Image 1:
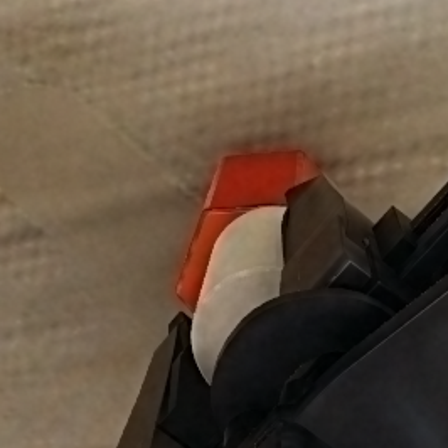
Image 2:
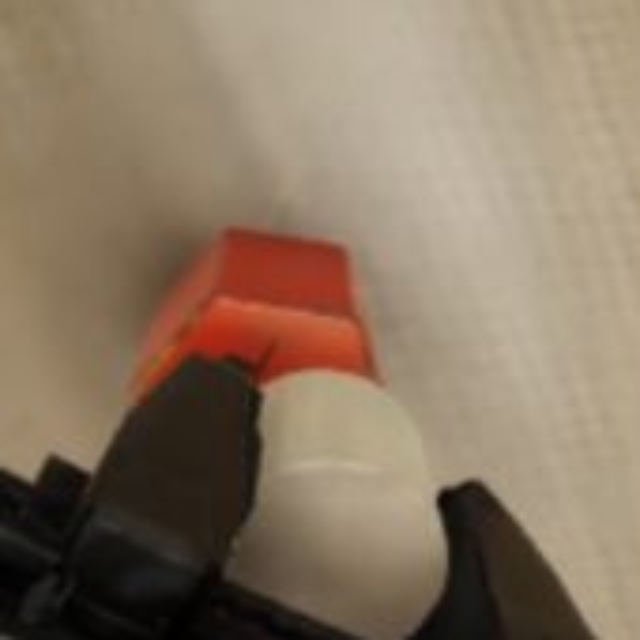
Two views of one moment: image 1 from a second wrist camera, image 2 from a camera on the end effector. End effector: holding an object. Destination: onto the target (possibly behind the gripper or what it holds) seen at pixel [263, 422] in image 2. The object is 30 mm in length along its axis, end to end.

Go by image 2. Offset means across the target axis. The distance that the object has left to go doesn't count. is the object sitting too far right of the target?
yes
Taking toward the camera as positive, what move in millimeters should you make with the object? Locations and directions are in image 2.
2.0 mm
